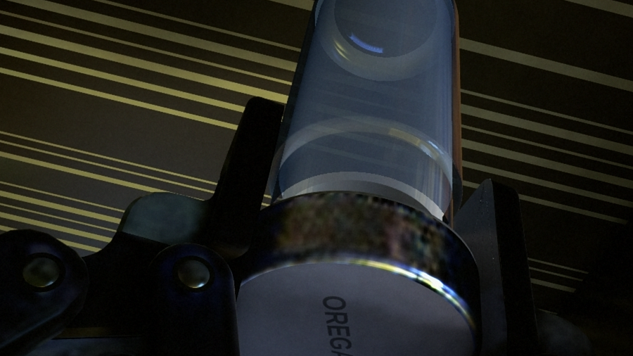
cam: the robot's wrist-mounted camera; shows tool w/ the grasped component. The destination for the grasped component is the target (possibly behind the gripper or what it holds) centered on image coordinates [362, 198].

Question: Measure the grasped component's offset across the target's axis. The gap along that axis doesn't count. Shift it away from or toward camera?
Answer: Away

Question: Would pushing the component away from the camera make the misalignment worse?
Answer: No

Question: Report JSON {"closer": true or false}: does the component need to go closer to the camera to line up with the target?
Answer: {"closer": false}
